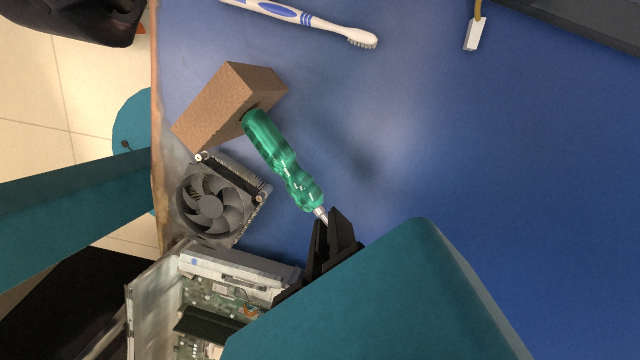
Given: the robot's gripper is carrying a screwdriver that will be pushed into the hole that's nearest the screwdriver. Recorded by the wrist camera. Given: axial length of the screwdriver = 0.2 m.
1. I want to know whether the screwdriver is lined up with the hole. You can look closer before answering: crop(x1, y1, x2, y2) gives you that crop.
crop(220, 80, 330, 190)
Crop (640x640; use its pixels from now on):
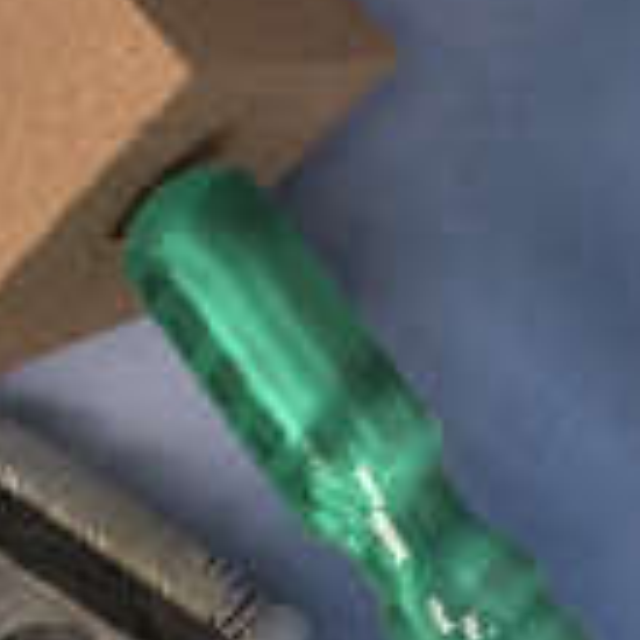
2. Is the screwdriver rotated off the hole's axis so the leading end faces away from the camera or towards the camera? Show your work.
If it were straight, the screwdriver would be seen about 78° from end-on
It's seen about 65° from end-on
Its rear end leans 78 - 65 = 13° towards the camera, so its leading end points away from the camera
Answer: away
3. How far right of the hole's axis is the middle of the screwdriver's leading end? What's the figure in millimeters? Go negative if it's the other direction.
-2.6
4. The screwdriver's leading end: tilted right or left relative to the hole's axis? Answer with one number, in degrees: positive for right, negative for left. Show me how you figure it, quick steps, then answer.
Leading end at [172, 205]
50 mm back along its center line: [373, 472]
If it were straight, that would be at [398, 463]
The difference has a component of 23.0 px left
At about 6.73 px/mm, that's 23.0 / 6.73 = 3.4 mm
Its rear end leans asin(3.4 / 50) = 4° that way, so its leading end points right
Answer: 4
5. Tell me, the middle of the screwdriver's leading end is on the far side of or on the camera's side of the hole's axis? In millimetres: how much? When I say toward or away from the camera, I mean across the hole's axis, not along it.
Can't tell exactly from this view: probably between 9.0 mm to the camera's side and 7.0 mm to the far side. I'd look again from closer, or from another side.
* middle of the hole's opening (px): [175, 180]
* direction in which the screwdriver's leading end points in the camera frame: [-0.60, -0.79, 0.08]
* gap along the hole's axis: 1.9 mm
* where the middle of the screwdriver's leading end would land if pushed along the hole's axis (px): [163, 194]
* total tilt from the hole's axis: 14°
